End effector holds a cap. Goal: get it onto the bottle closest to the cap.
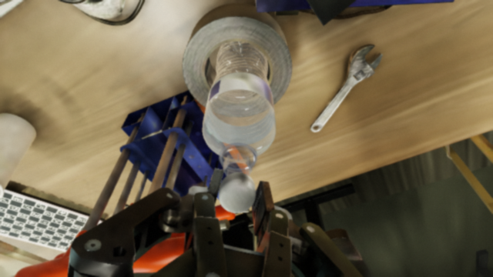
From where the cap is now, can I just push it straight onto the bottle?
Not yet. Tilt the cap's rear end 26 degrees further from the camera, pivoting on its leading end. Shift the cap 8.5 mm nearer to the camera. Then push it straight on.
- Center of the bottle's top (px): [237, 170]
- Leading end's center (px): [237, 189]
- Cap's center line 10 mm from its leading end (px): [237, 195]
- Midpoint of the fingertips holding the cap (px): [237, 185]
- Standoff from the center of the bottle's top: 10.4 mm
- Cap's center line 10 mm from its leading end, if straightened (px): [237, 200]
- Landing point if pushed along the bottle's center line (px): [237, 178]
